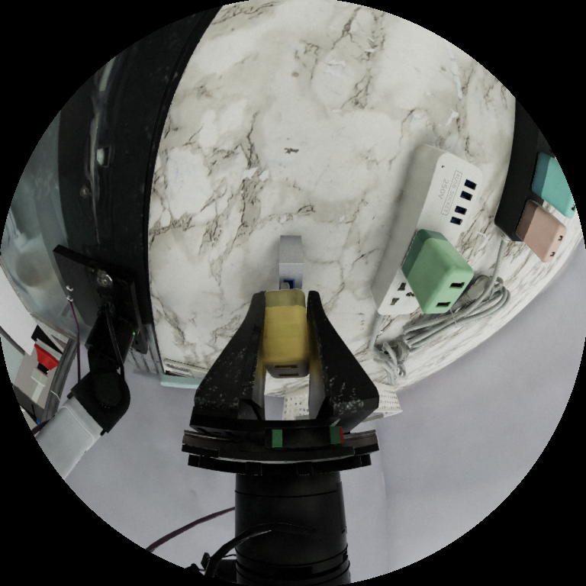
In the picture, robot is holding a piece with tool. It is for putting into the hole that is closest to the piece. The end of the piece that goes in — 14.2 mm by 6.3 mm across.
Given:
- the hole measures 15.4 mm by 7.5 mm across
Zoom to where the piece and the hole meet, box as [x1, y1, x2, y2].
[220, 240, 330, 350]
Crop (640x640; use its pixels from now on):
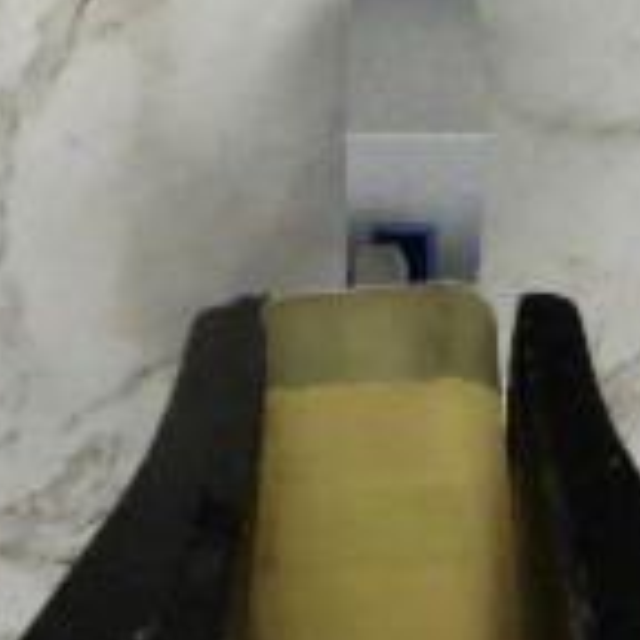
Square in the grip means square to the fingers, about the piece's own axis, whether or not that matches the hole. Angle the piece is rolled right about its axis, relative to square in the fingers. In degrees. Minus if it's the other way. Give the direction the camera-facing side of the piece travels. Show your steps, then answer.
Across its leading end, its midline runs from (365, 281) to (406, 278)
Square in the fingers, that would run from (365, 280) to (406, 280)
So it's rolled about 6° left
Final answer: -6
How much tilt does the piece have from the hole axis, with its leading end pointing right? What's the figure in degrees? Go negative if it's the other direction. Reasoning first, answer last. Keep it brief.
Leading end at (385, 280)
30 mm back along its center line: (388, 487)
If it were straight, that would be at (386, 473)
The difference has a component of 1.6 px right
At about 8.96 px/mm, that's 1.6 / 8.96 = 0.2 mm
Its back end leans asin(0.2 / 30) = 0° that way
Final answer: 0
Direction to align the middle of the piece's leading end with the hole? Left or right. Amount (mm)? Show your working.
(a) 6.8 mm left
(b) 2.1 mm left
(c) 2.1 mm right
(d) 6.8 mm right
Leading end at (385, 280), hole at (402, 273)
Gap along the axis ≈ 1.1 mm
Pushed straight in, it lands at (385, 273)
Its miss has a component of 16.7 px left
Scale that way ≈ 7.82 px/mm
Offset = 16.7 / 7.82 = 2.1 mm
Final answer: c
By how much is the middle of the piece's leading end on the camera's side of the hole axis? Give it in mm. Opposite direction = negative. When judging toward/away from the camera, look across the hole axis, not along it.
-0.1
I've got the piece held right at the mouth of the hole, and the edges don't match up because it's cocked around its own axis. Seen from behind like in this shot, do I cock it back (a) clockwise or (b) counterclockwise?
a
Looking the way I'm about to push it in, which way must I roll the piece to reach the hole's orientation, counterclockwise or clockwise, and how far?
Clockwise, 7°.
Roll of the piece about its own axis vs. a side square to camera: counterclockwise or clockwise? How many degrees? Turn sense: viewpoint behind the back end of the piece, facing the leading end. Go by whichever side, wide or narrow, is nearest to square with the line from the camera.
Counterclockwise, 6 degrees
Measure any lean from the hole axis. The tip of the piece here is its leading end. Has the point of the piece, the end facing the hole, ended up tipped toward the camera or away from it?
Toward the camera
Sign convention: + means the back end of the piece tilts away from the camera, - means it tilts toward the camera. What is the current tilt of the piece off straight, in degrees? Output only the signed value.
+5
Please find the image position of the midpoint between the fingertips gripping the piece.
(380, 397)
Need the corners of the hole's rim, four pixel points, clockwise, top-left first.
(373, 228), (434, 229), (429, 314), (373, 313)
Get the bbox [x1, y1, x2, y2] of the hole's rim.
[373, 228, 434, 314]
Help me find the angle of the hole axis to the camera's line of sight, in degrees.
45 degrees
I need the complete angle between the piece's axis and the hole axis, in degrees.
5 degrees
